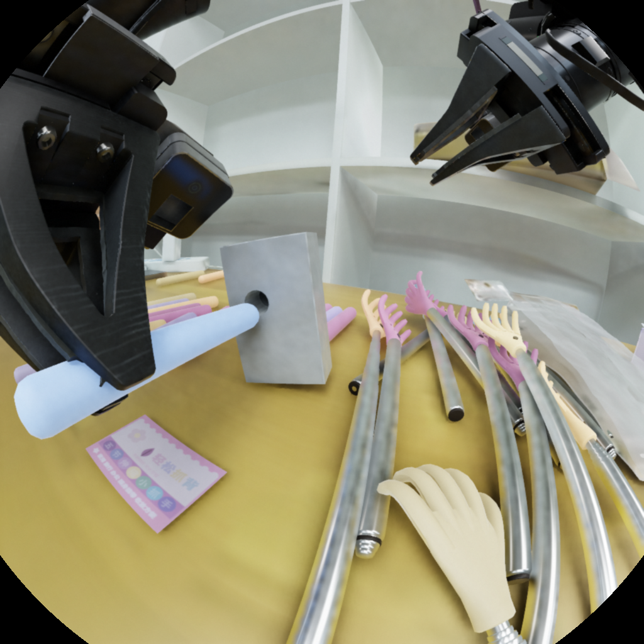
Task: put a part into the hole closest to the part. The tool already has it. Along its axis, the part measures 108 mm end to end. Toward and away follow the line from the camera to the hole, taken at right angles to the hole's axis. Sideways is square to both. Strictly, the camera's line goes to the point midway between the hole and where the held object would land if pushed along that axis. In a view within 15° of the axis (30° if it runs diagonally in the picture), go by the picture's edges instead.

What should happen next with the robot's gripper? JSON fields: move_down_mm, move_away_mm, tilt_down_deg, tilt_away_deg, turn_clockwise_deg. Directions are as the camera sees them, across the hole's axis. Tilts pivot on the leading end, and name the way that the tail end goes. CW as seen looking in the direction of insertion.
{"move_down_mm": -3.3, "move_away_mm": -2.6, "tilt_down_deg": 5, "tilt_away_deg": 4, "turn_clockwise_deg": 0}
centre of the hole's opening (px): (256, 303)
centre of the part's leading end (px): (249, 315)
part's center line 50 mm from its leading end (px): (184, 341)
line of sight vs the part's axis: 28°
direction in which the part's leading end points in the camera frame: [0.19, -0.19, 0.96]
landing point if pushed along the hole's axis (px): (255, 310)
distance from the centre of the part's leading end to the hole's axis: 4.2 mm
